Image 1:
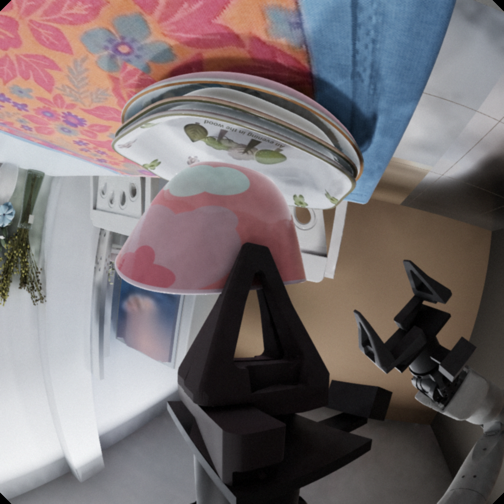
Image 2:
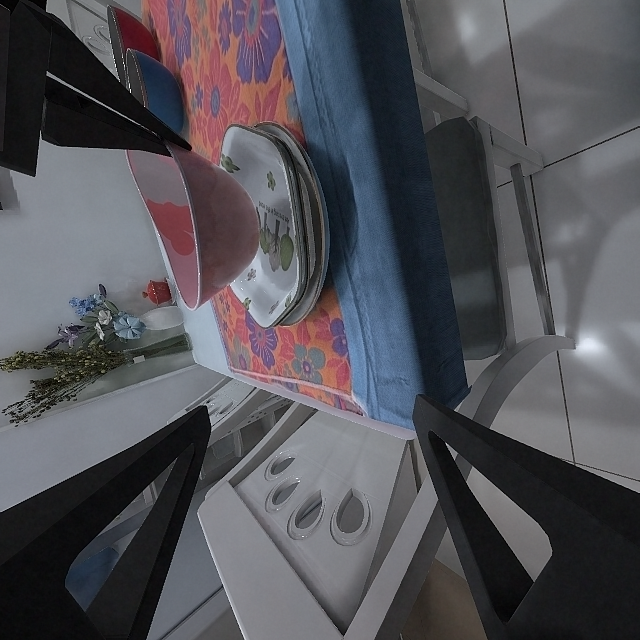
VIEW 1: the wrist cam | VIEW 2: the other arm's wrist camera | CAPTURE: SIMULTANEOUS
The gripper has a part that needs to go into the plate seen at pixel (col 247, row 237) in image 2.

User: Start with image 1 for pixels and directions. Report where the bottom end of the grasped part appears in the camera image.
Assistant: x=232, y=177
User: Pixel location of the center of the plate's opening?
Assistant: x=231, y=176
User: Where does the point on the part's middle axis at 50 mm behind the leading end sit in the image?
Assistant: x=218, y=239
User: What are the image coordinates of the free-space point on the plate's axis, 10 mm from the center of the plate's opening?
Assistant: x=229, y=187
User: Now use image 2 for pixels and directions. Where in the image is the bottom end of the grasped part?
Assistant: x=244, y=226
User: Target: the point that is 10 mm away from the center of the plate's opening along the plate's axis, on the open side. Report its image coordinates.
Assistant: x=238, y=237
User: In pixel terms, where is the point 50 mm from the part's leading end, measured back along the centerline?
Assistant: x=192, y=227
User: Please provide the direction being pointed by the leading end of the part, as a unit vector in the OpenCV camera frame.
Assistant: [0.77, -0.25, 0.59]
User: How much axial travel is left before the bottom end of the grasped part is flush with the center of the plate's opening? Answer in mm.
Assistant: 4 mm
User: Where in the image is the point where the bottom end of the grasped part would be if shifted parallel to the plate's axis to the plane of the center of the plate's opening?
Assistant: x=247, y=226
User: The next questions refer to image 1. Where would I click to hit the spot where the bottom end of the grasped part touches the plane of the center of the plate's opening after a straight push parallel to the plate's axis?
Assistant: x=233, y=172
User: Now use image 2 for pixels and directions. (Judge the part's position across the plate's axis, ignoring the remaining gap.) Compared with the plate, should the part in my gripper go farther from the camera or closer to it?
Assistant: It should go farther from the camera.
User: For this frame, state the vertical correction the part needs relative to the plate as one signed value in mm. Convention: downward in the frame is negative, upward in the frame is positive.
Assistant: -11 mm
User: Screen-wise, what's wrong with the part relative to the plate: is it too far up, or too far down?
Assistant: It's too far up on the screen.
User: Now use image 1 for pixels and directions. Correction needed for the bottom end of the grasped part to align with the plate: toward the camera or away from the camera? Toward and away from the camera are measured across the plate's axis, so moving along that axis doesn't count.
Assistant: away
